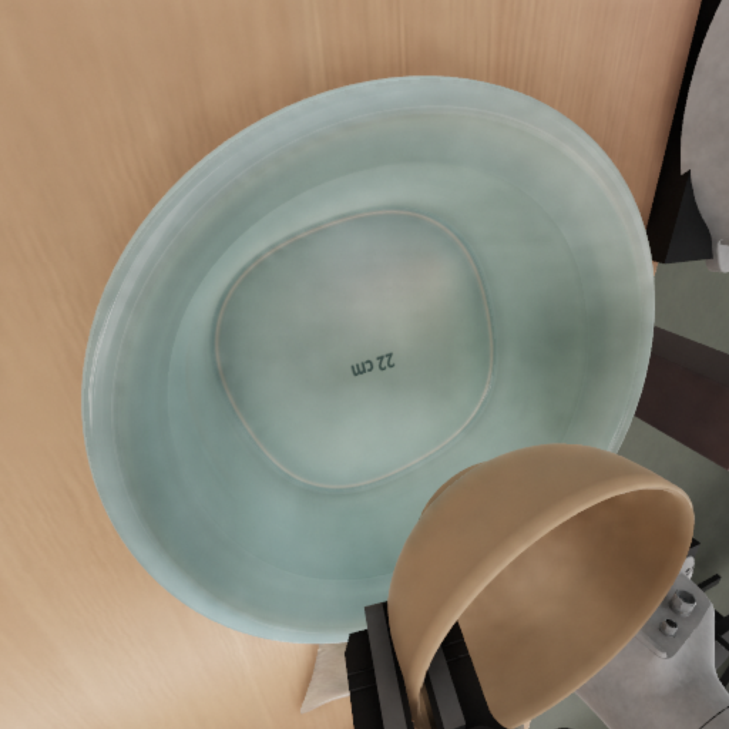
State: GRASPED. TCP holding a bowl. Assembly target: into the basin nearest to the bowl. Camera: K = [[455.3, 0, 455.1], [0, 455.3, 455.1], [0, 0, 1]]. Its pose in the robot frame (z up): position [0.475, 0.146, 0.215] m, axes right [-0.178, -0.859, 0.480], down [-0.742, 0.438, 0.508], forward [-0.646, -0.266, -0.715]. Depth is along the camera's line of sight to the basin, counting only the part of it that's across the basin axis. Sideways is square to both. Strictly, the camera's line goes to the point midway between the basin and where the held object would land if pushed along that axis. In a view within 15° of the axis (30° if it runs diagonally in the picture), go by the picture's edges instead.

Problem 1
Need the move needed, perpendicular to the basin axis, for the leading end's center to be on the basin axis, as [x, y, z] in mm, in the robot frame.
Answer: [15.6, -6.2, 0.0]
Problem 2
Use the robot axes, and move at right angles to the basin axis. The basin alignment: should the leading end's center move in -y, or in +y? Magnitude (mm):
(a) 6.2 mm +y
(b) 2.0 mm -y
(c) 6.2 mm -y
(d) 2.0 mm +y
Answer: c
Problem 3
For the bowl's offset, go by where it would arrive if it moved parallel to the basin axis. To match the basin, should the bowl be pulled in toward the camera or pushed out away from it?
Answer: Pulled in
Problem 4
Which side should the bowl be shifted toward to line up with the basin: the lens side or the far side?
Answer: the lens side
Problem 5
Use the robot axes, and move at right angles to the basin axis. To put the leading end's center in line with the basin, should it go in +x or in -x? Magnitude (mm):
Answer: +x, 15.6 mm
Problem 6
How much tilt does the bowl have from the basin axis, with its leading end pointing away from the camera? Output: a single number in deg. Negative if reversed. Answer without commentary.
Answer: -1
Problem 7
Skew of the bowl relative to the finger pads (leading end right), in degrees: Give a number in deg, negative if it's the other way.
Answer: -12
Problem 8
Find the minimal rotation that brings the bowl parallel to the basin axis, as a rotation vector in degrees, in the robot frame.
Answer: [-1, 1, 0]
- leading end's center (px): (474, 515)
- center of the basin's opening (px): (446, 440)
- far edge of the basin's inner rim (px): (537, 547)
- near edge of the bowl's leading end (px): (443, 483)
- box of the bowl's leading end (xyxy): [415, 460, 527, 565]
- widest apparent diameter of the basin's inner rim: 583 px
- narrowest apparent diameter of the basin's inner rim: 469 px
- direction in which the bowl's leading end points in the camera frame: [-0.49, -0.51, 0.70]
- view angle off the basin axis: 42 degrees
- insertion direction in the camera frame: [-0.48, -0.51, 0.72]
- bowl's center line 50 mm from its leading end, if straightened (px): (561, 618)
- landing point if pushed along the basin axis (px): (440, 475)
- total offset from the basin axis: 16.8 mm
